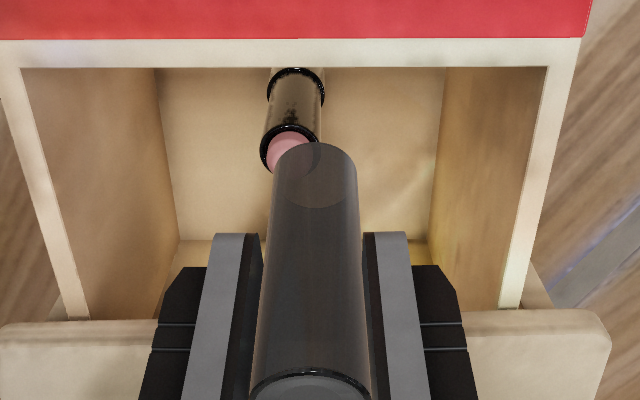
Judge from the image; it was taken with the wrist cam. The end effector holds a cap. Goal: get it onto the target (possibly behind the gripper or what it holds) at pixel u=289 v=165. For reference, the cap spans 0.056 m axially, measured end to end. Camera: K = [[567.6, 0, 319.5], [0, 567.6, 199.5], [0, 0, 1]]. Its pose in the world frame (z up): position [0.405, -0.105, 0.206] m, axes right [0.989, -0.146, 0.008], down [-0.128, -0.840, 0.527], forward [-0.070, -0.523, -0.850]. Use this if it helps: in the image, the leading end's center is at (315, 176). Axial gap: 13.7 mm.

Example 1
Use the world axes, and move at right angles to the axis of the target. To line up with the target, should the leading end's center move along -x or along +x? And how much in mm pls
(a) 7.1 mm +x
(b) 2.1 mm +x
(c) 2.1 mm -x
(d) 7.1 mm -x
d
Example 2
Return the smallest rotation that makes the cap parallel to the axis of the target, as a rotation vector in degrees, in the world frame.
[-7, 2, 0]
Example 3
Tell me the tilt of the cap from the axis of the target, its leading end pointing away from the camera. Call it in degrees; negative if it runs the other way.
-7.2
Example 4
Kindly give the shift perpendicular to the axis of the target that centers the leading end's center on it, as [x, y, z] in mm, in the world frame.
[-7.1, -3.5, 0.0]
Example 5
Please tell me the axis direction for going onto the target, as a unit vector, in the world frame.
[0.00, 0.00, -1.00]
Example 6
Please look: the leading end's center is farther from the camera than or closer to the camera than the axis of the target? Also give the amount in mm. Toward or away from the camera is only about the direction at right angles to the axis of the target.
4.8 mm closer
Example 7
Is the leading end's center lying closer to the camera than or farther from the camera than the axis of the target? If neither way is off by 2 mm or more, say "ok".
closer
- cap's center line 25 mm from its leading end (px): (313, 256)
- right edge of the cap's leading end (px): (356, 178)
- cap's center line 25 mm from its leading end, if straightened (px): (315, 243)
